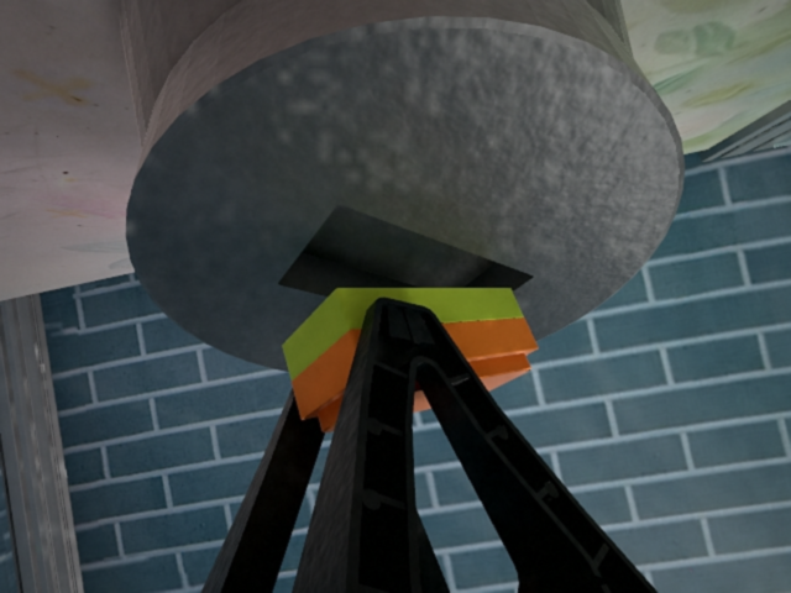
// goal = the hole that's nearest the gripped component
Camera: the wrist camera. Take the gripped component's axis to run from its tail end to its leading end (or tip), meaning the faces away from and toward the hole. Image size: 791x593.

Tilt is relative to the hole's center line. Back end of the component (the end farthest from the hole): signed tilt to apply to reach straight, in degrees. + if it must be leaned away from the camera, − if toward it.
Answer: -11°
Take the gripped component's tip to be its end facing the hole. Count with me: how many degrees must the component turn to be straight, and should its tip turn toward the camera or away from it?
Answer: 11 degrees, away from the camera.
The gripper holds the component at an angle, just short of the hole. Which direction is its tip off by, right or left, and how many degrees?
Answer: Left, 11 degrees
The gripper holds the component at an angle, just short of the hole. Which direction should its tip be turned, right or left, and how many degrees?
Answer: Right, 11 degrees
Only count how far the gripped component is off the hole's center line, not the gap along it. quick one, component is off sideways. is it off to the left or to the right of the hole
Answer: to the left
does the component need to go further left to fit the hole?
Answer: no
